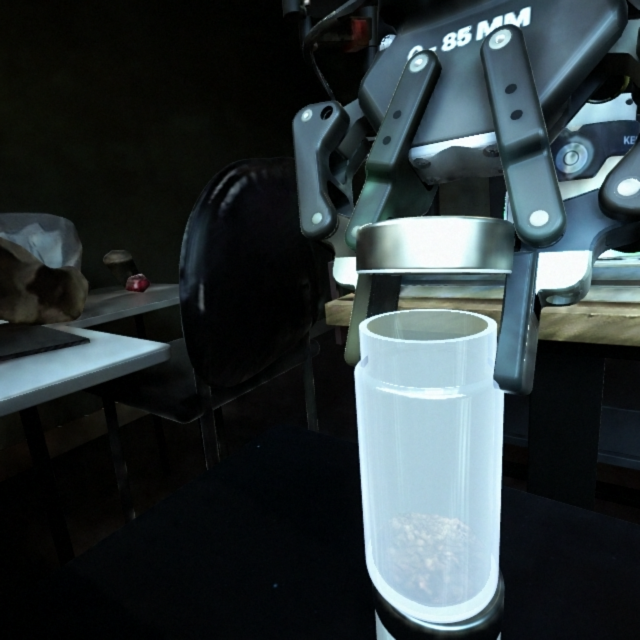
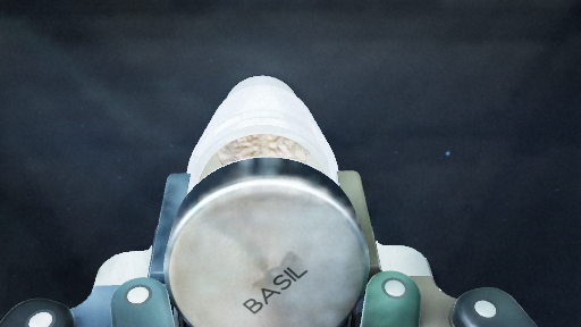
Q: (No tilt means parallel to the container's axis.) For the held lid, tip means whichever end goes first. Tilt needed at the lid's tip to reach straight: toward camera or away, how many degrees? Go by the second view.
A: Away, 9°
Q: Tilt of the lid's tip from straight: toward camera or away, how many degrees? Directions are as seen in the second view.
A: Toward, 9°
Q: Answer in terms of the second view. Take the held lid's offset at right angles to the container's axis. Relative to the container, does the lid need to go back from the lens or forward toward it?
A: Forward toward the lens, 6.3 mm.
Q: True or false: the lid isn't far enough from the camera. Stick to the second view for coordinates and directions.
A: False
